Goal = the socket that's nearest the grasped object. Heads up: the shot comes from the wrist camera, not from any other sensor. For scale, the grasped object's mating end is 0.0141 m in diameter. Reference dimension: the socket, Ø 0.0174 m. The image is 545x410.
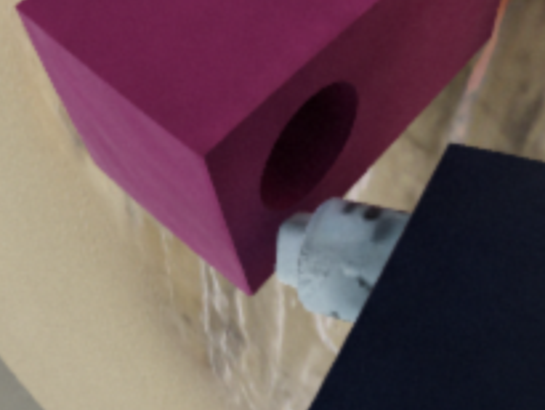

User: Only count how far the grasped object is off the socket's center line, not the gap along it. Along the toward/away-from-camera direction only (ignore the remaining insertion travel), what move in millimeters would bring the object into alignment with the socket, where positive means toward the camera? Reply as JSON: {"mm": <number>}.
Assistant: {"mm": 5}
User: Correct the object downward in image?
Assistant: No
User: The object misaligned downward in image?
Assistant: Yes
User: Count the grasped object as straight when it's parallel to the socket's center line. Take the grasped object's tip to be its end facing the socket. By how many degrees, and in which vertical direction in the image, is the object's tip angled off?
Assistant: 21° down
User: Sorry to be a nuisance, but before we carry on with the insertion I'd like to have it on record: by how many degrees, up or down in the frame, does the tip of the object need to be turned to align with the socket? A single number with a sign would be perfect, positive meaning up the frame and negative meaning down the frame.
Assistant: +21°
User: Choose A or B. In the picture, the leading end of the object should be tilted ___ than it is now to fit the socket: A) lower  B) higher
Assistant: B
